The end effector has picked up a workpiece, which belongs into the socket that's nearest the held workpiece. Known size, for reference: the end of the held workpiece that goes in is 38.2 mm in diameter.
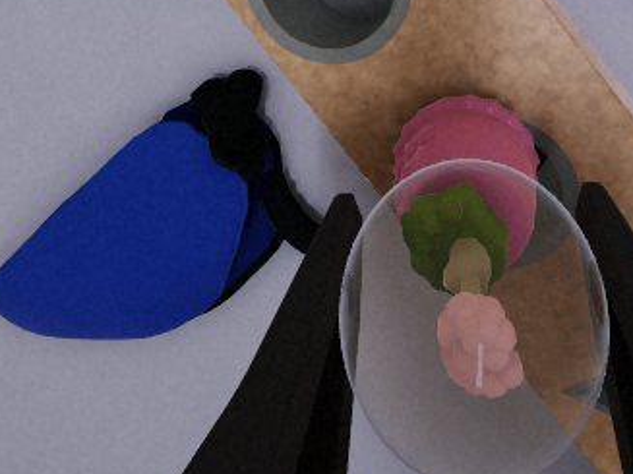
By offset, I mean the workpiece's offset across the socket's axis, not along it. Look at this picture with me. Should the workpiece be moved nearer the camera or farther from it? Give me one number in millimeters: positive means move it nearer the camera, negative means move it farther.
-11.8 mm

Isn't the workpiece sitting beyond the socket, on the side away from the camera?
No

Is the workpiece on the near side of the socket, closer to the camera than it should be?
Yes

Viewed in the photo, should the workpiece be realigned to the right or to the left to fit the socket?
Right

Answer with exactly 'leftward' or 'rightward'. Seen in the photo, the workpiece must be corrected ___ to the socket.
rightward

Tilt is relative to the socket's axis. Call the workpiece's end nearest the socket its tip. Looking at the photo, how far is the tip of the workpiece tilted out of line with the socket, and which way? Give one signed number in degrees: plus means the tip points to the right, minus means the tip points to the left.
-6°

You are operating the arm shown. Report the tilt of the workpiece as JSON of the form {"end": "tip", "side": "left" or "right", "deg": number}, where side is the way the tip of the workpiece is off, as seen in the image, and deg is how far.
{"end": "tip", "side": "left", "deg": 6}

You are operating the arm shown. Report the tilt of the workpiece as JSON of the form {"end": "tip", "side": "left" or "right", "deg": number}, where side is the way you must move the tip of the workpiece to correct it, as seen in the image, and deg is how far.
{"end": "tip", "side": "right", "deg": 6}
